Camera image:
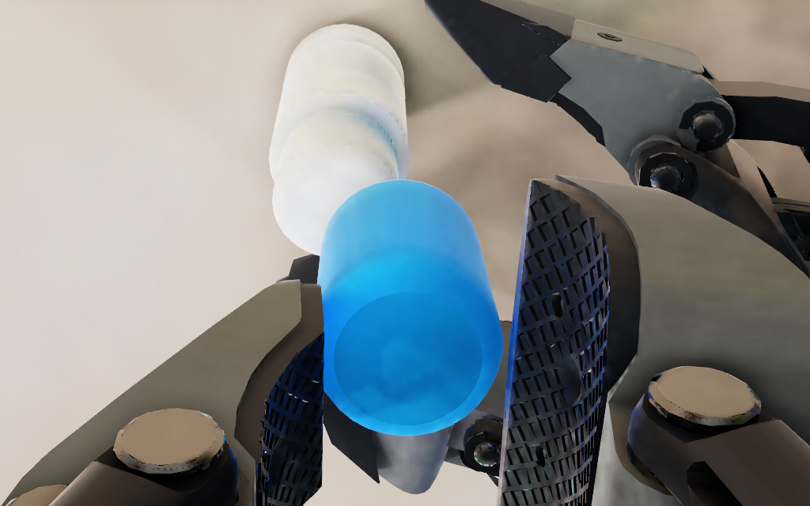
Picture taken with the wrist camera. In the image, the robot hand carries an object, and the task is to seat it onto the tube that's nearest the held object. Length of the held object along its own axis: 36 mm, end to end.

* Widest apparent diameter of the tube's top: 129 px
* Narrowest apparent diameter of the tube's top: 112 px
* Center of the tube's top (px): (336, 206)

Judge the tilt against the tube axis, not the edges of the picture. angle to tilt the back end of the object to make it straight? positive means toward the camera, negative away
-10°
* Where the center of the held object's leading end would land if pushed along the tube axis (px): (397, 204)

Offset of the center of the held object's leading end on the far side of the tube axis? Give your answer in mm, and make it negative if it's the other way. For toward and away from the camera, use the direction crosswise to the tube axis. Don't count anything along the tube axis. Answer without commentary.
-0.6

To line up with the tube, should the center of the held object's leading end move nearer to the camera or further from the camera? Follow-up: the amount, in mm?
Further, 0.6 mm
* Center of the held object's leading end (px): (400, 254)
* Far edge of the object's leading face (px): (398, 326)
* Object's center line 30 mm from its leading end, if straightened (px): (405, 373)
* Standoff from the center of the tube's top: 16.6 mm
